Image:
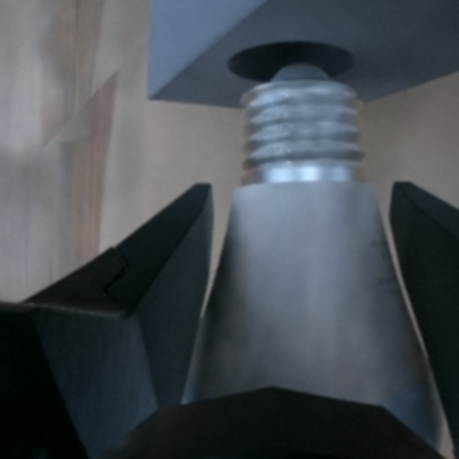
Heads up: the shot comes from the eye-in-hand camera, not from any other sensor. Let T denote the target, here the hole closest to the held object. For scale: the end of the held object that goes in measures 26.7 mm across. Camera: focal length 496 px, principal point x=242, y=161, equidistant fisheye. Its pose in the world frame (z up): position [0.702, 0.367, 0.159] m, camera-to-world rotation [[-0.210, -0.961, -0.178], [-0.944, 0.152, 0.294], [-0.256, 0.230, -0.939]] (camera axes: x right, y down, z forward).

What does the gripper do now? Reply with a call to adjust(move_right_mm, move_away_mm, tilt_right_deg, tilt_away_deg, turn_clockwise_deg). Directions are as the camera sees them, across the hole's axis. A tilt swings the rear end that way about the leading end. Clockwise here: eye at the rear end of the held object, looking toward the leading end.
adjust(-2.0, -0.5, 0, 1, 0)
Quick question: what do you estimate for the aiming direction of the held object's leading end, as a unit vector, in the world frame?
[0.92, -0.09, -0.38]
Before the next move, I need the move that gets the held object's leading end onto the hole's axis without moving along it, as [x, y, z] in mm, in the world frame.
[0.5, 1.9, 0.8]
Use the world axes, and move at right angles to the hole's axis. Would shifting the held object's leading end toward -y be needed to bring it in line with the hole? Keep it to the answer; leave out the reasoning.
no
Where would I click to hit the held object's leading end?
x=300, y=65
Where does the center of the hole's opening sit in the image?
x=291, y=64
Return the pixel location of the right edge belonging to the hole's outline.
x=354, y=62
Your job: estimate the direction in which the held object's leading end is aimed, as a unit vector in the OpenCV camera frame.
[-0.01, -0.99, 0.16]
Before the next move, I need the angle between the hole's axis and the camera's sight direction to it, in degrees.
71°
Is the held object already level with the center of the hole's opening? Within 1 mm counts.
yes
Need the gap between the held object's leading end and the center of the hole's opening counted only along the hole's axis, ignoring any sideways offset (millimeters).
0.2 mm
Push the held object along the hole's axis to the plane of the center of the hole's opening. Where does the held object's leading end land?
x=300, y=65
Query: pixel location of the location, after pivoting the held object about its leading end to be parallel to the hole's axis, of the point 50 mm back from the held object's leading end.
x=306, y=295
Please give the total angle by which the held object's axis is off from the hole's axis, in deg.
1°
